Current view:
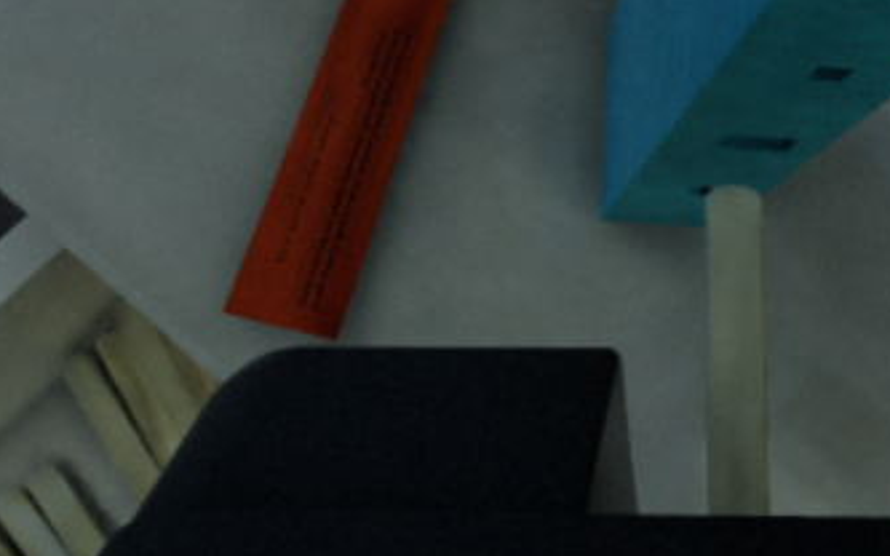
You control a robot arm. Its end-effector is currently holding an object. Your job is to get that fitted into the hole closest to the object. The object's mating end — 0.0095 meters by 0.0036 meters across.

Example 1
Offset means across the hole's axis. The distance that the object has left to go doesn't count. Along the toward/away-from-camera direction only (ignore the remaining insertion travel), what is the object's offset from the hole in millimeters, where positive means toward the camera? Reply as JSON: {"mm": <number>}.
{"mm": 7}

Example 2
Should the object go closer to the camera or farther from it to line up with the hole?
Farther

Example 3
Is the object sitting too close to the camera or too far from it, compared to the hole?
Too close

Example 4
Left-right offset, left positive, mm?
4 mm

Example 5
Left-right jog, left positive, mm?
-4 mm
